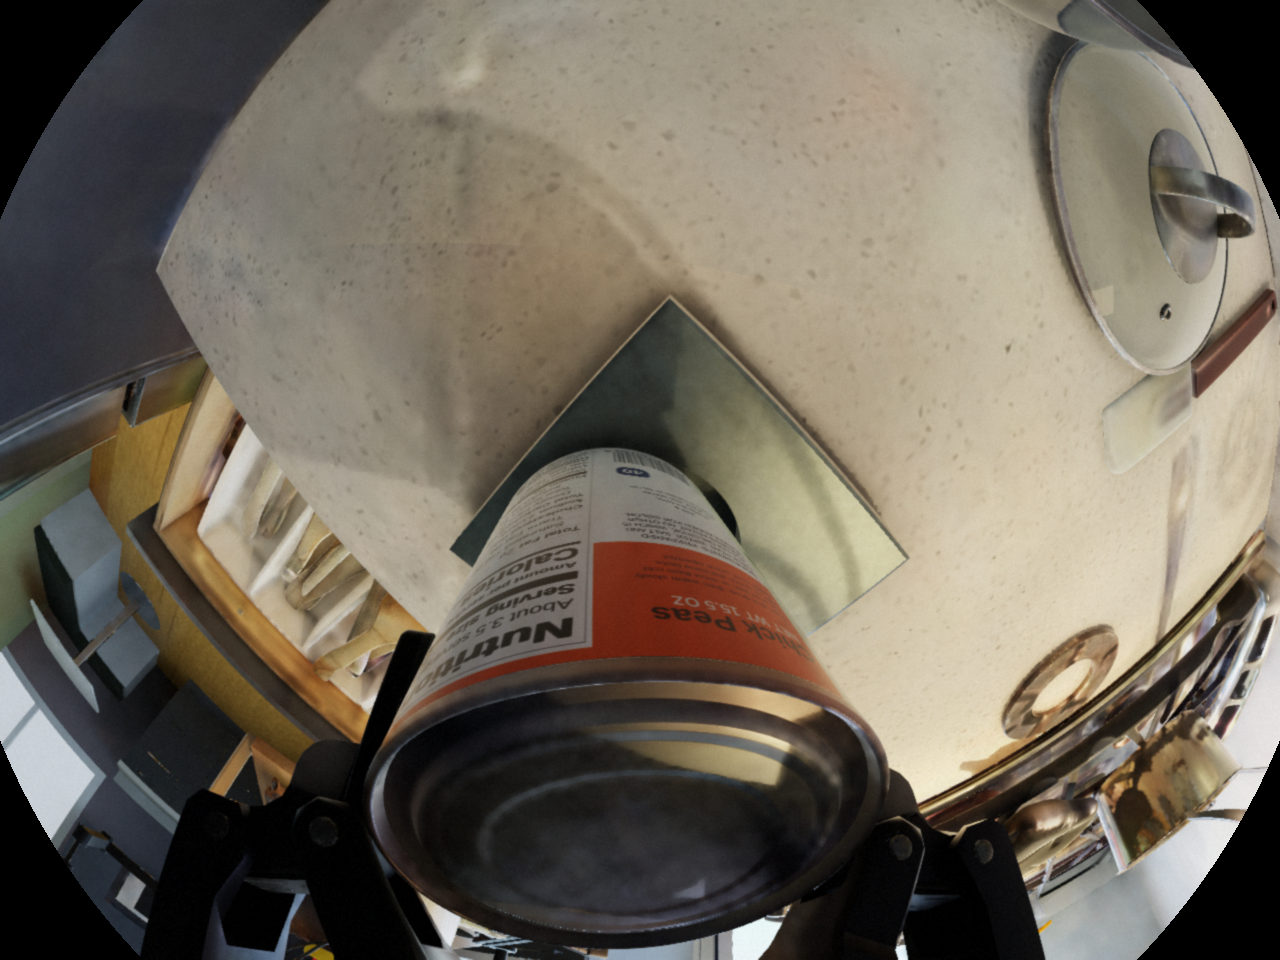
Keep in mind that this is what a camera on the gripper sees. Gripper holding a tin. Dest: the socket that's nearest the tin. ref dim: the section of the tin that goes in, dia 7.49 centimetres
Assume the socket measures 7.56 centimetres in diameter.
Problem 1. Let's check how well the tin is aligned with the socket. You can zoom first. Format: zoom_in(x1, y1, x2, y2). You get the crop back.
zoom_in(160, 190, 930, 960)
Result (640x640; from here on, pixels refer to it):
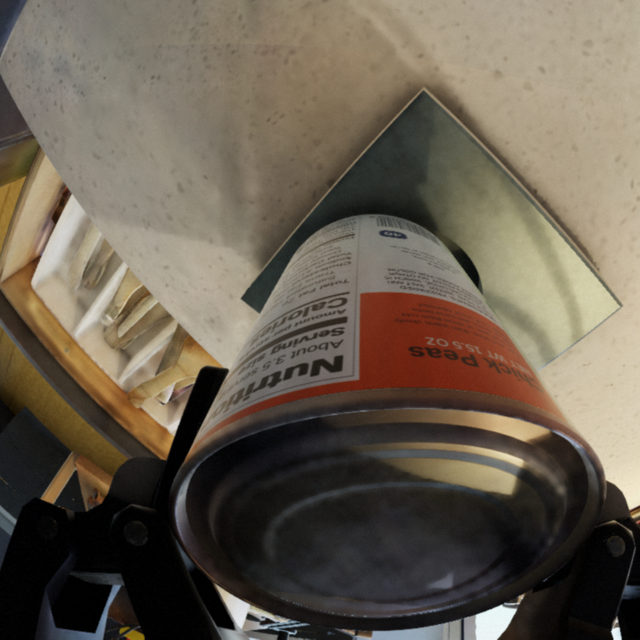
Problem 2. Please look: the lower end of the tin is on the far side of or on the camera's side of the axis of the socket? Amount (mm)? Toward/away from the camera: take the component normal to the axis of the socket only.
Camera's side, 3.8 mm
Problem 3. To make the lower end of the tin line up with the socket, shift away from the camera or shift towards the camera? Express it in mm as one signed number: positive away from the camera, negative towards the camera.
3.8
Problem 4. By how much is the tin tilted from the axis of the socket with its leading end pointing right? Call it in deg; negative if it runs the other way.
-7
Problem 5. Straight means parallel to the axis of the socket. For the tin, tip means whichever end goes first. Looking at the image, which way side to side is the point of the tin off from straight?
Left
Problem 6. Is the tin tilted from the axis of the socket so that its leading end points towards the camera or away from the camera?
Away
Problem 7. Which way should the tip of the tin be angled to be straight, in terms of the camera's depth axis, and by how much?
Toward the camera, 11°
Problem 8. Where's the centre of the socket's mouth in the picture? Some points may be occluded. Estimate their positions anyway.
(394, 303)
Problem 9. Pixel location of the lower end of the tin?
(373, 304)
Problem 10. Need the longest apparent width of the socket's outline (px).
175 px
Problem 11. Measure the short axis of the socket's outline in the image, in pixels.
145 px
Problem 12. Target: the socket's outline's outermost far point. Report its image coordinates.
(382, 366)
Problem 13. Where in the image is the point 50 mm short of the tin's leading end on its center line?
(377, 373)
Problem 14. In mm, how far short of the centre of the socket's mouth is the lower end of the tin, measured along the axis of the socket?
9.5 mm
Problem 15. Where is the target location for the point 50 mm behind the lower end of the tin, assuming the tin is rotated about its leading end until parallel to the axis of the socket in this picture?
(353, 395)
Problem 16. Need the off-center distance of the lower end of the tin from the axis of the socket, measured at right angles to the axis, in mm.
9.5 mm
